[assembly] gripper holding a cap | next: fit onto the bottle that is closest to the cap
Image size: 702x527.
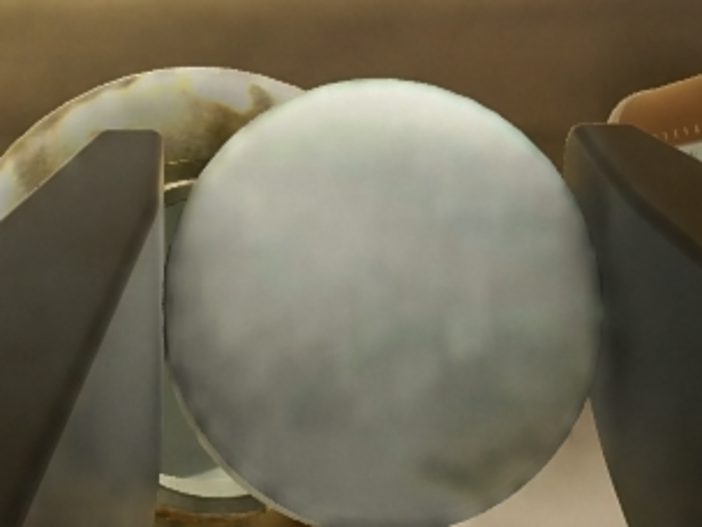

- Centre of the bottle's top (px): (220, 343)
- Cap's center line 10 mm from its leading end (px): (382, 298)
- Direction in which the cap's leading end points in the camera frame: [0.00, 0.32, 0.95]
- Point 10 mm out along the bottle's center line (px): (233, 351)
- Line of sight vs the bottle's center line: 5 degrees

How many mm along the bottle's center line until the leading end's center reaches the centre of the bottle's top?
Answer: Unclear from nearly end-on: probably 0 to 6 mm. A look from the side would help.
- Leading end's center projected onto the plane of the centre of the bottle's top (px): (358, 307)

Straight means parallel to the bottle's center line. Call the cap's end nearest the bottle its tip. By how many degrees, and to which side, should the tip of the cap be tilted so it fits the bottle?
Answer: 4° to the left

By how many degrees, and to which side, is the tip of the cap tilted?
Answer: 4° to the right

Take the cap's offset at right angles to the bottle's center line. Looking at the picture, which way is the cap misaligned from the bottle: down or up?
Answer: Up

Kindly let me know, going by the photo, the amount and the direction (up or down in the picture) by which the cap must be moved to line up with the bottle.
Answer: Down, 2.3 mm
